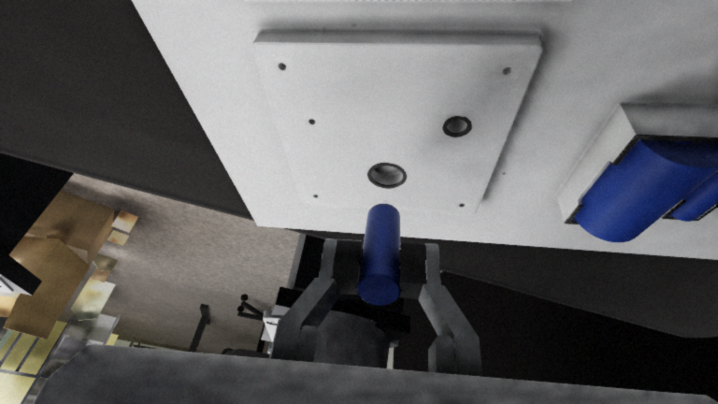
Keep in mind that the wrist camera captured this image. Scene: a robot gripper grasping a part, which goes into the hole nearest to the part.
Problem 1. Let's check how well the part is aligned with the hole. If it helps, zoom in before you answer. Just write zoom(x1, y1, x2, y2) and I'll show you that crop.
zoom(250, 80, 490, 320)
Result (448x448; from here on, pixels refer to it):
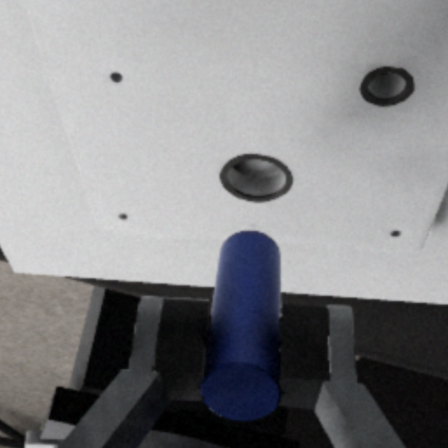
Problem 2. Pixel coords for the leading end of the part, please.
(249,255)
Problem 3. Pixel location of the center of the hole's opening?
(256,179)
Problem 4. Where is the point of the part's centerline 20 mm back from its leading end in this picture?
(246,301)
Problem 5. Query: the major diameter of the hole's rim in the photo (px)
59 px
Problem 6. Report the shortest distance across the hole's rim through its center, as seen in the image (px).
38 px
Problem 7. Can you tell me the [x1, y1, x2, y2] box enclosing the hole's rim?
[227, 159, 286, 197]
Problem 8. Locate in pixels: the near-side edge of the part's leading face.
(252,229)
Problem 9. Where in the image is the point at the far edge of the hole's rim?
(254,197)
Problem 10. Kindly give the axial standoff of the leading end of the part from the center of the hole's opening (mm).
30.7 mm
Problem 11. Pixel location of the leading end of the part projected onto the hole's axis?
(248,265)
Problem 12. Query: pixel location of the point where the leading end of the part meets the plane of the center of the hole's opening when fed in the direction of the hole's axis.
(257,168)
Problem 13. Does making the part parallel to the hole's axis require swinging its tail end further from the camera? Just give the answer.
yes
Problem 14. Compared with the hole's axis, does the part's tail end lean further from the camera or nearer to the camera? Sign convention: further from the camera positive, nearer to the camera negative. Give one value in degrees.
-23
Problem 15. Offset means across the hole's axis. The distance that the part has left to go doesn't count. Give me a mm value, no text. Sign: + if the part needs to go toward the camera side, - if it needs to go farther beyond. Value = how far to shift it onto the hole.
-5.0
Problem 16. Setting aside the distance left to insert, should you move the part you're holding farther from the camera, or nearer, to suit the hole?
Farther
